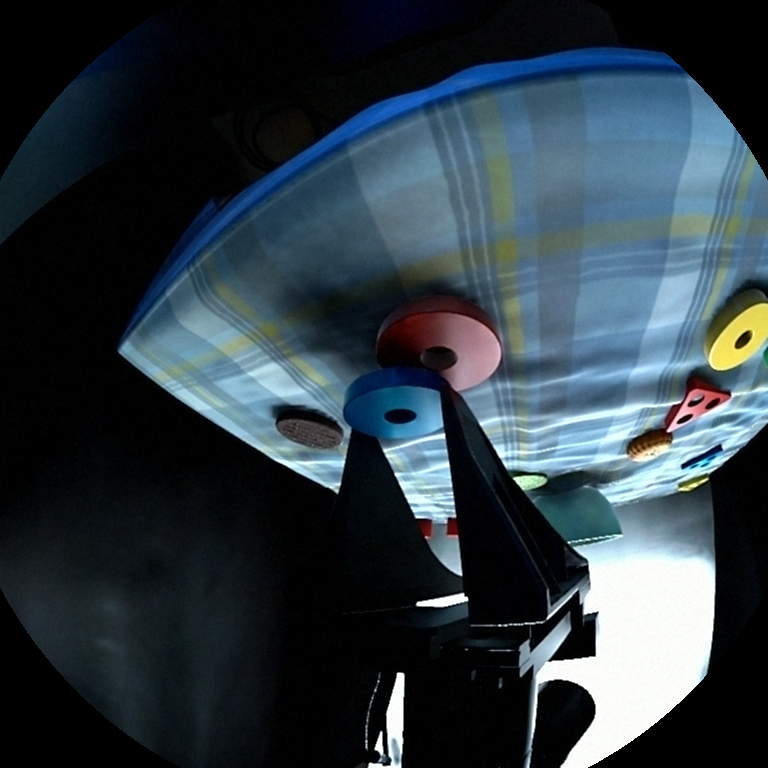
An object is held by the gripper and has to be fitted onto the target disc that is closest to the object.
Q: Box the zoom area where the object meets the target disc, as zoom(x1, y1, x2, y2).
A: zoom(200, 190, 550, 540)
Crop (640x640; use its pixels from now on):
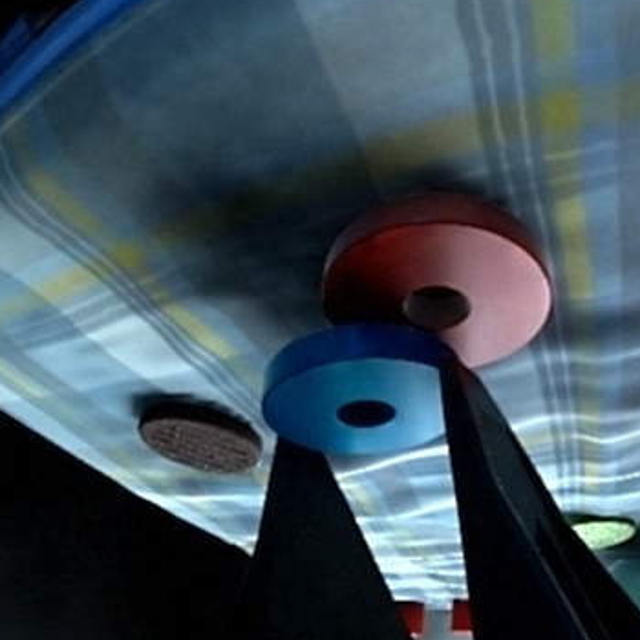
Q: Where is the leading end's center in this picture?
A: (363, 382)
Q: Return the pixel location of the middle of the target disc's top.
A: (436, 308)
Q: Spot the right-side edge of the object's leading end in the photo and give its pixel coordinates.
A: (462, 377)
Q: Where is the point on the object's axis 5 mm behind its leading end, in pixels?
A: (364, 401)
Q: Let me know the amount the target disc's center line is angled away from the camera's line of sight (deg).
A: 50
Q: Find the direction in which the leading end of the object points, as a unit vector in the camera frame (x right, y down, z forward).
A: [-0.02, -0.83, 0.55]
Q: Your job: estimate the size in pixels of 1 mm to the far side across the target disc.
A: 3.3
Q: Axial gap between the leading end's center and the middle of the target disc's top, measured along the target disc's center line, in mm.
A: 4.0 mm
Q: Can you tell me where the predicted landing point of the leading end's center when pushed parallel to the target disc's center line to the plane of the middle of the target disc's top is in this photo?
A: (365, 367)
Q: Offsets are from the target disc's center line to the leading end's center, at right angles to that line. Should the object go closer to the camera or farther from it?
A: Closer
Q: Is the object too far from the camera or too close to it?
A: Too far from the camera, by 22.4 mm.
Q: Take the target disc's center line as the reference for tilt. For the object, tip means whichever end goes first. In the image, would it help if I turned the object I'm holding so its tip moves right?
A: Yes
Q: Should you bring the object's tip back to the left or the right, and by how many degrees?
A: The right, 8°
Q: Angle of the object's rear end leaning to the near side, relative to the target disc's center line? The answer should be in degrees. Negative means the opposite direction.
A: -1
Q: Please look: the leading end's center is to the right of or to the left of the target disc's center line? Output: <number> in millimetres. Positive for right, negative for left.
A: -14.2
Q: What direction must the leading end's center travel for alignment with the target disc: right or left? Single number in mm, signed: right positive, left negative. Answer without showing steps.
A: +14.2
